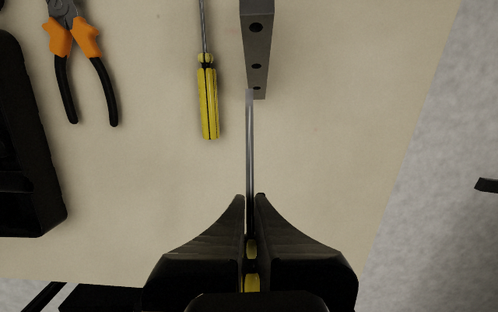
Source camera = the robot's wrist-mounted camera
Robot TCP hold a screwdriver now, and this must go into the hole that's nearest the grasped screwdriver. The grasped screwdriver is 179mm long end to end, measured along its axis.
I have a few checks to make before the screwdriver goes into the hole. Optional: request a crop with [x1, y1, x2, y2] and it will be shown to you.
[190, 30, 290, 130]
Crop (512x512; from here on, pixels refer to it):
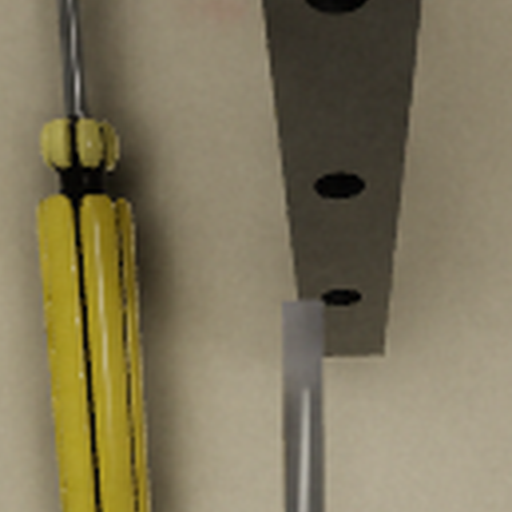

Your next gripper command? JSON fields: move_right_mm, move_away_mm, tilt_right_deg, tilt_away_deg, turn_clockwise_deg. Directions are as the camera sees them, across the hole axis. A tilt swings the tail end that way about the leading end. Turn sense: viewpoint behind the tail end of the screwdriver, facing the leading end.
{"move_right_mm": 4.9, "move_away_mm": 5.3, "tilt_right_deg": 0, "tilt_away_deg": -1, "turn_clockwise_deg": 0}

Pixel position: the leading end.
(302, 301)

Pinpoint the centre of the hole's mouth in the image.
(339, 186)

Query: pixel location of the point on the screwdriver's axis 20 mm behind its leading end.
(303, 462)

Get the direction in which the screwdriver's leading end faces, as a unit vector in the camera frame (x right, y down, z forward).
[-0.01, -1.00, 0.04]

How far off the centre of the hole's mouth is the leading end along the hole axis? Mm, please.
17 mm

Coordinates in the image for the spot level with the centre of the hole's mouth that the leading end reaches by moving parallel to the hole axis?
(300, 165)

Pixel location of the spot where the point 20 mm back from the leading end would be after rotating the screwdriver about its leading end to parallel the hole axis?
(304, 462)
